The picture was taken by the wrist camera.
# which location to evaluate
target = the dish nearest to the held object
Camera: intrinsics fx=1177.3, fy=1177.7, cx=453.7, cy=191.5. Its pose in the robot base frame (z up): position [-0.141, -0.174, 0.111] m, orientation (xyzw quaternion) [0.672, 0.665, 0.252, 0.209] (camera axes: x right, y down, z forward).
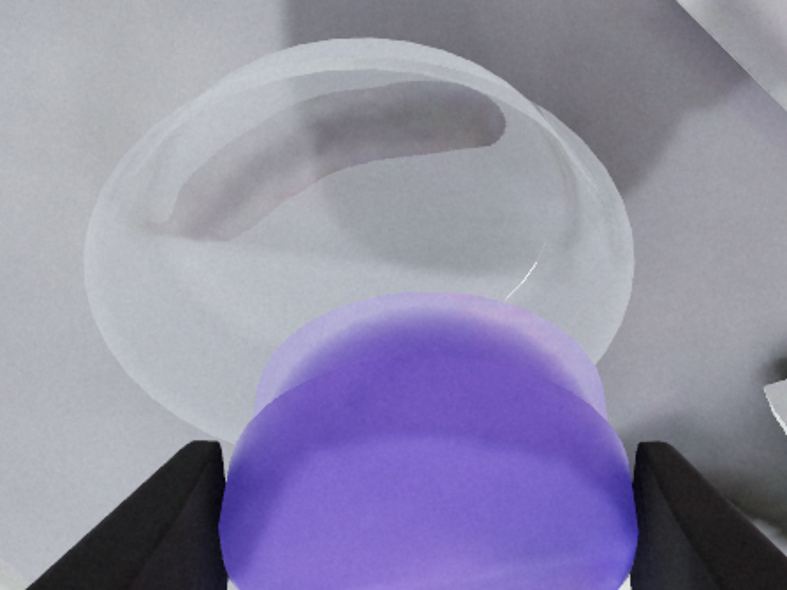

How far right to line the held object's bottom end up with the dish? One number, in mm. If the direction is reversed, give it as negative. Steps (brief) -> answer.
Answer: Leading end at (430, 412), dish at (363, 288)
Gap along the axis ≈ 10.8 mm
Pushed straight in, it lands at (426, 340)
Its miss has a component of 61.0 px right
Scale that way ≈ 8.88 px/mm
Offset = 61.0 / 8.88 = 6.9 mm
=> -6.9
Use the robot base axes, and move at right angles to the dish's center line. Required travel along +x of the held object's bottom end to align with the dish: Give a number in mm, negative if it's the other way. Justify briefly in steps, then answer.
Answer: Move right ≈ -6.9 mm, along [0.00, 1.00, 0.00]
Move to the far side ≈ -8.5 mm, along [1.00, 0.00, 0.00]
x: -6.9 × 0.0 + -8.5 × 1.0 = -8.5 mm
=> -8.5
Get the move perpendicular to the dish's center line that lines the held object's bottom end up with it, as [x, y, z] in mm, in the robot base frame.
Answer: [-8.5, -6.9, 0.0]
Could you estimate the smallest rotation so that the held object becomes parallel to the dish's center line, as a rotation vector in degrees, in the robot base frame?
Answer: [-3, -2, 0]
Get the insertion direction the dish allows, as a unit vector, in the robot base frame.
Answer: [0.00, 0.00, -1.00]
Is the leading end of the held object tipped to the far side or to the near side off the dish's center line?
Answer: Near side
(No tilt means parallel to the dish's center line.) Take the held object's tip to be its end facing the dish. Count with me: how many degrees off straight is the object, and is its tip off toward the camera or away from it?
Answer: 2 degrees, toward the camera.
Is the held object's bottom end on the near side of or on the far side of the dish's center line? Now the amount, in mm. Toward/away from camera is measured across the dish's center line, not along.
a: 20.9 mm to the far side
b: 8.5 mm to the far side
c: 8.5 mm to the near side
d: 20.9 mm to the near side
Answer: b
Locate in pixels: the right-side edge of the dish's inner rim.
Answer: (618, 279)
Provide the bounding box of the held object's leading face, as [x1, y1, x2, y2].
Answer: [255, 291, 603, 512]
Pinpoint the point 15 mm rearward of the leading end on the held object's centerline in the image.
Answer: (428, 533)
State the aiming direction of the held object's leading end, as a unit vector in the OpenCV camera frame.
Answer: [0.00, -0.65, 0.76]
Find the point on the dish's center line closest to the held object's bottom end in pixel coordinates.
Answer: (363, 359)
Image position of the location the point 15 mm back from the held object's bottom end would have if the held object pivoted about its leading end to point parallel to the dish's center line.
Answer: (437, 529)
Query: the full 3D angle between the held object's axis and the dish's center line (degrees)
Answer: 4 degrees
